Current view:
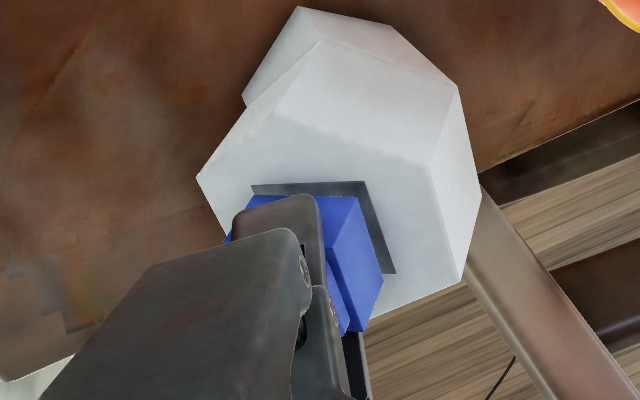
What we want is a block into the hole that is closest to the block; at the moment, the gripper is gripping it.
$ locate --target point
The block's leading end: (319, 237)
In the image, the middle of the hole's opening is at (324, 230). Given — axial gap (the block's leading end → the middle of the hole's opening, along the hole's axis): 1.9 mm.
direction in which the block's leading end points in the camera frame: [0.36, -0.65, 0.67]
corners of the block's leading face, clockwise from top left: (253, 193), (357, 196), (384, 280), (288, 272)
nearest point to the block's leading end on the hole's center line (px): (321, 234)
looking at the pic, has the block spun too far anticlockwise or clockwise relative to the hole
clockwise
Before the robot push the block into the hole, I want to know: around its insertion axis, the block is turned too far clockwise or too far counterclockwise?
Too far clockwise
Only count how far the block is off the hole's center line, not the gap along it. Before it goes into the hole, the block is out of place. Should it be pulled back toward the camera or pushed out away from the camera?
Pulled back
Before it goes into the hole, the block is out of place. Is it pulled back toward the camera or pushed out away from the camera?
Pushed out
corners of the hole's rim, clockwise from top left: (249, 184), (364, 180), (396, 274), (291, 270)
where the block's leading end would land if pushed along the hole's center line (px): (321, 233)
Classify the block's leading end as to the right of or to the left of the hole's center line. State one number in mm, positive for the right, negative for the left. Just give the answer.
-0.2
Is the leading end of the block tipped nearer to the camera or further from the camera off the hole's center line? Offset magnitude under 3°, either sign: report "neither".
neither
